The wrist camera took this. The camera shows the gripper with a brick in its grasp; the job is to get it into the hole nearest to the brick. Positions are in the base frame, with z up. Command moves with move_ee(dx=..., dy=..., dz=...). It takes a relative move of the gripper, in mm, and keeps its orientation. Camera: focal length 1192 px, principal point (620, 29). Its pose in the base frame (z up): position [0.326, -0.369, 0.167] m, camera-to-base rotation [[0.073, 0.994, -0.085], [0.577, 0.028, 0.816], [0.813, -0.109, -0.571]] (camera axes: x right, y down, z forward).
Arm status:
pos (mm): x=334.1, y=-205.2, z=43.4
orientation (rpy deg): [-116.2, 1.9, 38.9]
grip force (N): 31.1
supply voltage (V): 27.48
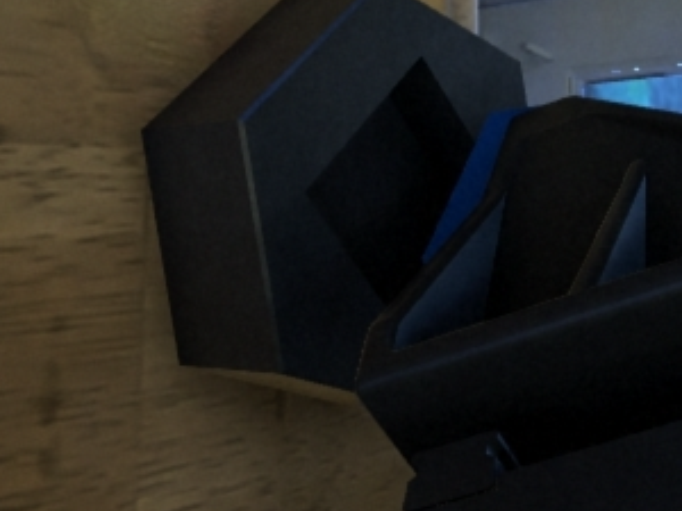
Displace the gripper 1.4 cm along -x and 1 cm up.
move_ee(dx=-14.0, dy=0.0, dz=10.0)

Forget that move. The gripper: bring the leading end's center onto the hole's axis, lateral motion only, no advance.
move_ee(dx=-8.7, dy=1.8, dz=0.0)
